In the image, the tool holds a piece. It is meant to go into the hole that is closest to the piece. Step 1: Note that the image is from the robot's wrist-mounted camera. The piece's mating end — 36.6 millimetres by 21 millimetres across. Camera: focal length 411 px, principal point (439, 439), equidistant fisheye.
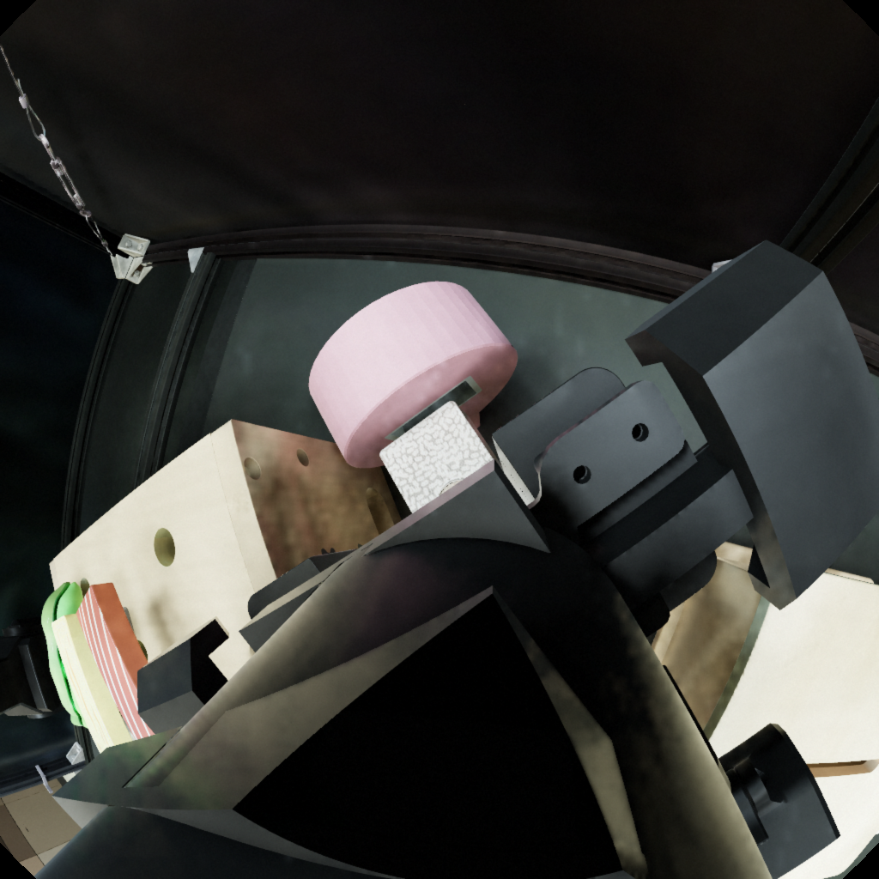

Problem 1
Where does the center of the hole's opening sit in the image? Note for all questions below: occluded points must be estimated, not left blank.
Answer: (435, 412)

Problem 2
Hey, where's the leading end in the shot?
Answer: (423, 431)

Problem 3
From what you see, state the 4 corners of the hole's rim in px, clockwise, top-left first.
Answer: (391, 434), (465, 380), (476, 393), (409, 441)

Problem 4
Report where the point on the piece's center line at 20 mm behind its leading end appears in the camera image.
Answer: (448, 471)

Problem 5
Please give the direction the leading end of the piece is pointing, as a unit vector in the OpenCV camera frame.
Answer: [-0.50, -0.79, 0.35]

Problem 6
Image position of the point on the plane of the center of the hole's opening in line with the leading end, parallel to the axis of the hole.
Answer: (416, 421)

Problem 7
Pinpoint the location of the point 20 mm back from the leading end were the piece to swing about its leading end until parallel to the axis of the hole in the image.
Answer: (449, 472)

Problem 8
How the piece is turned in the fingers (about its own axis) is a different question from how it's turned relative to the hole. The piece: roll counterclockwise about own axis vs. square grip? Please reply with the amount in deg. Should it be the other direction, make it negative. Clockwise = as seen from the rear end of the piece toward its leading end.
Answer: -1

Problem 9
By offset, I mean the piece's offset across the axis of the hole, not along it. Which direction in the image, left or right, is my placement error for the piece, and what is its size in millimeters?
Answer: Left, 8.4 mm

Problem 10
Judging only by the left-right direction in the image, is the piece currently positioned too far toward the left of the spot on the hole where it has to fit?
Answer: Yes

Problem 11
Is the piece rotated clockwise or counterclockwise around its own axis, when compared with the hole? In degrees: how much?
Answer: Clockwise, 1°

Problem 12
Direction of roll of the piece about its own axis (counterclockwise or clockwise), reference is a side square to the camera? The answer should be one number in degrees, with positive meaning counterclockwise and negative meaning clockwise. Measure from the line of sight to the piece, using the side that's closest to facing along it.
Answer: 10

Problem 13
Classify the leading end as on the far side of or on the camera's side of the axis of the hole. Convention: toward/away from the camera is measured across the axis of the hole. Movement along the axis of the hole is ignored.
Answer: Camera's side

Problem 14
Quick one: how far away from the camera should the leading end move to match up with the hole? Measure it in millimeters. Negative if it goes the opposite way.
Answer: 4.1

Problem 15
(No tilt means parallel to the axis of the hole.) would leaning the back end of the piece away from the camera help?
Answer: yes

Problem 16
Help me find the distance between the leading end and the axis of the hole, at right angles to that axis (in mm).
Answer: 9.4 mm
